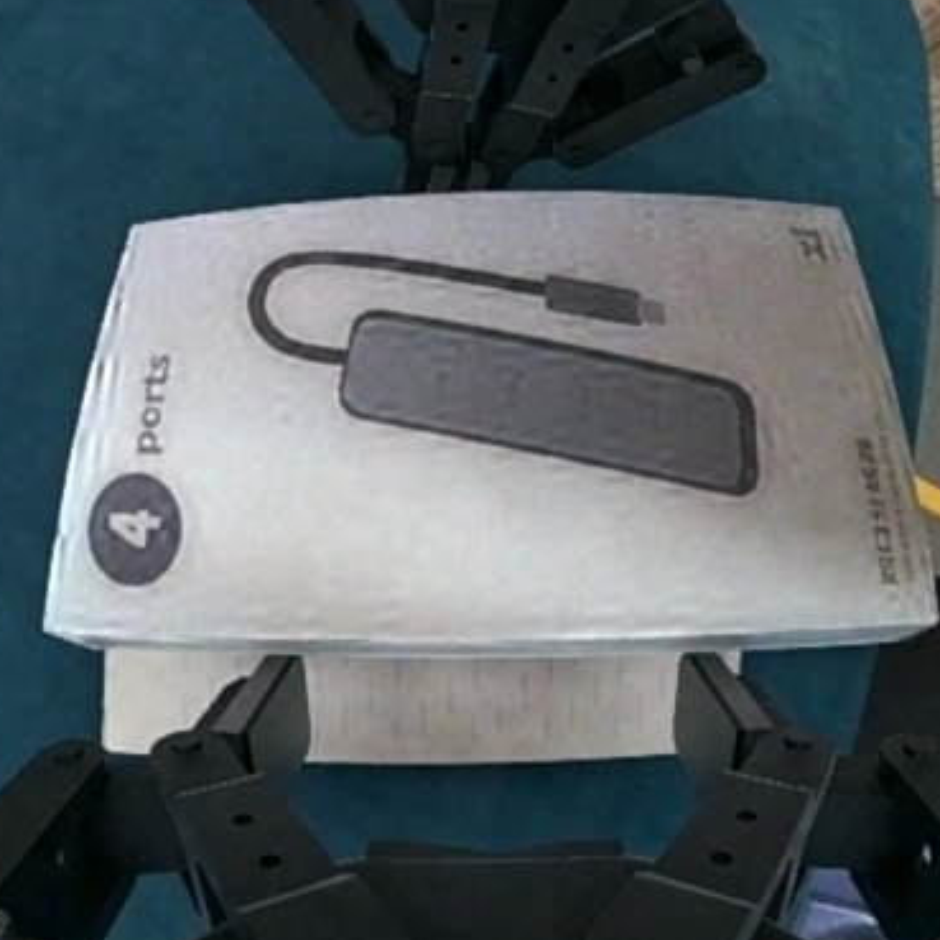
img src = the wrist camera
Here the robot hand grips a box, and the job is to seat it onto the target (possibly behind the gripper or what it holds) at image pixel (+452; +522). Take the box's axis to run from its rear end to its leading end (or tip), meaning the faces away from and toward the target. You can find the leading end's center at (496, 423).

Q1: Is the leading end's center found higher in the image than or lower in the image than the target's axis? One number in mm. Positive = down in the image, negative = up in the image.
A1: -19.8

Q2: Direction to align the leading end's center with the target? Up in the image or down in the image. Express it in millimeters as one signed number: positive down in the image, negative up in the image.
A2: 19.8

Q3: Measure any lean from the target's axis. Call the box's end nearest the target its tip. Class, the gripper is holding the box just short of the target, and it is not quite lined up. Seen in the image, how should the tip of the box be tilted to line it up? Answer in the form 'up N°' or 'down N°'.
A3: up 15°

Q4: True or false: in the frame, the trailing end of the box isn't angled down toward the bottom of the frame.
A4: True

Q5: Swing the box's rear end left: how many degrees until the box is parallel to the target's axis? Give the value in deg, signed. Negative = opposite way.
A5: -15

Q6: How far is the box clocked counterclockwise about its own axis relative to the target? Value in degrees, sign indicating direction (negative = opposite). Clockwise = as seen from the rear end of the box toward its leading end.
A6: 1
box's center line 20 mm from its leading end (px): (495, 382)
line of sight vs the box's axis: 27°
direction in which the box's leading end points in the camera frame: [0.02, 0.32, 0.95]

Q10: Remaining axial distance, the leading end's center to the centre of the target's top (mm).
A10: Can't tell exactly from nearly end-on: roughly 40 to 64 mm. A side view would help.
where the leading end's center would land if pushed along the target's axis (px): (451, 458)
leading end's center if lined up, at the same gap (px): (497, 507)
